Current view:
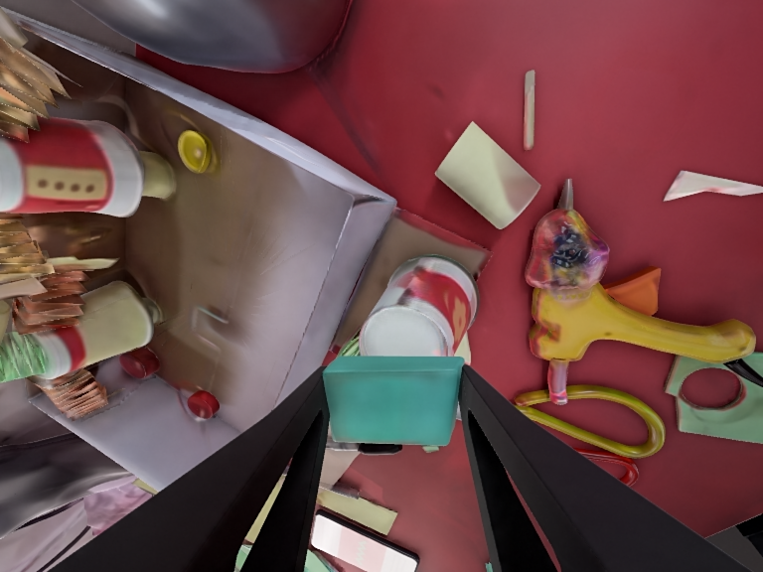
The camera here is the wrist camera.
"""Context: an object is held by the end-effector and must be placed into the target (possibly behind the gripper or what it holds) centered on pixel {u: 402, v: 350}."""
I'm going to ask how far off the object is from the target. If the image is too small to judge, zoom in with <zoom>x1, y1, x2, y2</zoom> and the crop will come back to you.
<zoom>290, 250, 570, 530</zoom>
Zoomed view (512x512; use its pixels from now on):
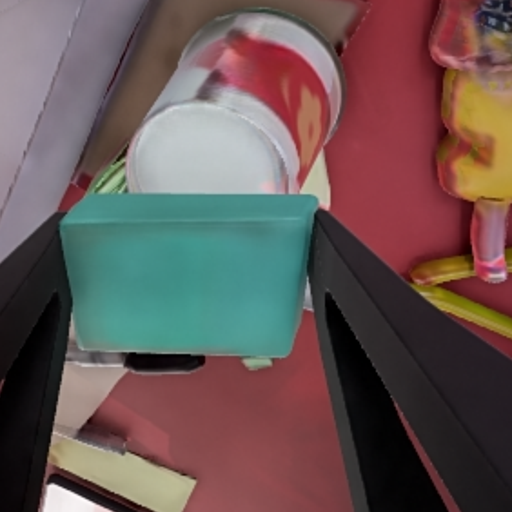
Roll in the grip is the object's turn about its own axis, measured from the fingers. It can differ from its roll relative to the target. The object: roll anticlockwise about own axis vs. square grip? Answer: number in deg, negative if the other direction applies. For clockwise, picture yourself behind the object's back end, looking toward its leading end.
-1
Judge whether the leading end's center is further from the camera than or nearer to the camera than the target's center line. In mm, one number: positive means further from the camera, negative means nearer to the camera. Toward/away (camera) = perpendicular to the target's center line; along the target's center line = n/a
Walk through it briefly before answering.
Leading end at (198, 263), target at (206, 182)
Gap along the axis ≈ 47.5 mm
Pushed straight in, it lands at (235, 153)
Its miss has a component of 37.9 px nearer to the camera
Scale that way ≈ 2.82 px/mm
Offset = 37.9 / 2.82 = 13.4 mm
=> -13.4
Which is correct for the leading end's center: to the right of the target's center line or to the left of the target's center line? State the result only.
Right
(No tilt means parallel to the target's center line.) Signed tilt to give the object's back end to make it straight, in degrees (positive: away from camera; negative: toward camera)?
-5°
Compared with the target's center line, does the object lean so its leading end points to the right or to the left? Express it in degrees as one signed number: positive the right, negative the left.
-16
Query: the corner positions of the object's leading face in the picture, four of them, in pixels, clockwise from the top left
(78, 190), (320, 191), (299, 324), (98, 321)
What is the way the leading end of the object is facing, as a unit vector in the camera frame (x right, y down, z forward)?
[0.04, -0.49, 0.87]
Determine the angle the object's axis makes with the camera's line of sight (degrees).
50°
